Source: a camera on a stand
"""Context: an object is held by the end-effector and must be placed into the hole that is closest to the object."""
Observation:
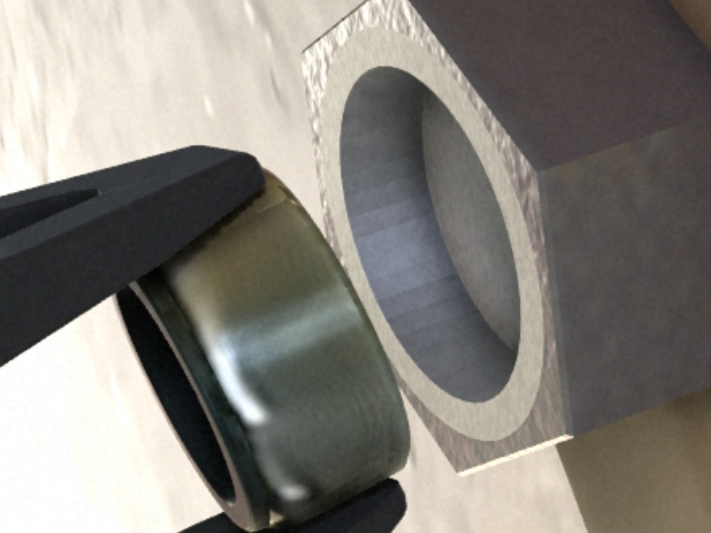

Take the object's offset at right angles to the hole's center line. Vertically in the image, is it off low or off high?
Low

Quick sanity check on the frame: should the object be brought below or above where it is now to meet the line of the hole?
Above

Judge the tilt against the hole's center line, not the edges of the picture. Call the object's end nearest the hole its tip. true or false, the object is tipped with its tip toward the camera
true

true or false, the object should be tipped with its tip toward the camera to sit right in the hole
false

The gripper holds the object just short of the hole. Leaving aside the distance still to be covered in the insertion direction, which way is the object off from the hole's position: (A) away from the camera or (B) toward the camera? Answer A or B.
B

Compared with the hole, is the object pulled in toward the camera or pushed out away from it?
Pulled in

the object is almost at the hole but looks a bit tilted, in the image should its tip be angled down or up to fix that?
its tip should be angled down.

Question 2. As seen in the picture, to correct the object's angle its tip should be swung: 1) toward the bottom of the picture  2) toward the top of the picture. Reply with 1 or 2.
1
